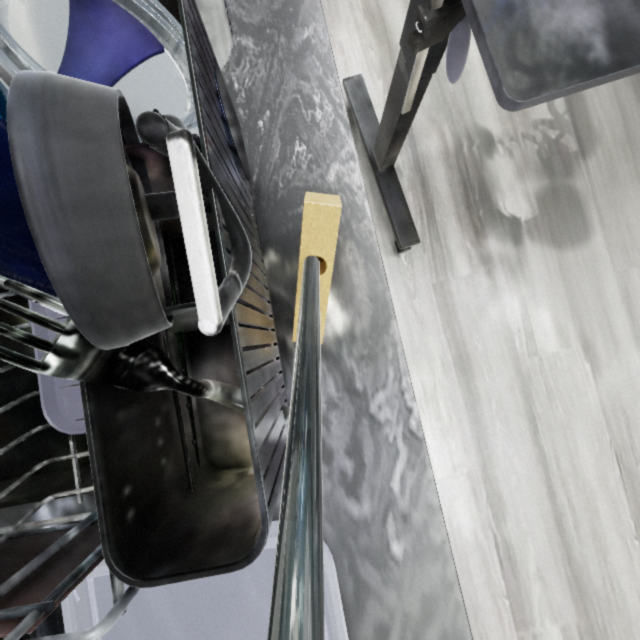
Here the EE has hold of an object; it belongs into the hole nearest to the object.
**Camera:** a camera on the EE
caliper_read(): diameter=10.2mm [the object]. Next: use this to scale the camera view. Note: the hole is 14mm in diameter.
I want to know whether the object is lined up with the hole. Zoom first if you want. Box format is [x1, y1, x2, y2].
[280, 210, 380, 310]
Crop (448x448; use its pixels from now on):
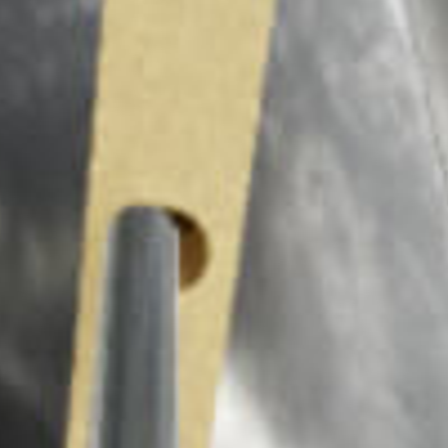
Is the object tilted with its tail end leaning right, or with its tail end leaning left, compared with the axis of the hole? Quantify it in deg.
1° right
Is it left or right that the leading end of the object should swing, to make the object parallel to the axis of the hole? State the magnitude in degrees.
1° right
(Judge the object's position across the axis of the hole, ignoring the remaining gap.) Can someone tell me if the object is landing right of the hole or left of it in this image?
It's landing left of it.
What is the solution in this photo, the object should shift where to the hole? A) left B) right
B
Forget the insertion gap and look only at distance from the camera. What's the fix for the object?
Move it away from the camera.
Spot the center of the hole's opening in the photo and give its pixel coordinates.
x=162, y=252
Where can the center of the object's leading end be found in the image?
x=141, y=237
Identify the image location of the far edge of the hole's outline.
x=159, y=296
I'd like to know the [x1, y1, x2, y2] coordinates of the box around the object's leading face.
[106, 203, 176, 269]
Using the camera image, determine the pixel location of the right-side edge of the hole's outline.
x=209, y=255
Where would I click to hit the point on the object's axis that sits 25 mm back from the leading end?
x=138, y=309
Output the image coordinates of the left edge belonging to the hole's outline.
x=114, y=249
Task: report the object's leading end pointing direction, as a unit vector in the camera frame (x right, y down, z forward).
[-0.01, -0.53, 0.85]
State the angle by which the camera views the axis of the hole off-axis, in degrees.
22
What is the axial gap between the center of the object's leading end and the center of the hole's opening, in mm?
3.0
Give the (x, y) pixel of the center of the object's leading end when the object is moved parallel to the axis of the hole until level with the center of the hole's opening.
x=142, y=229
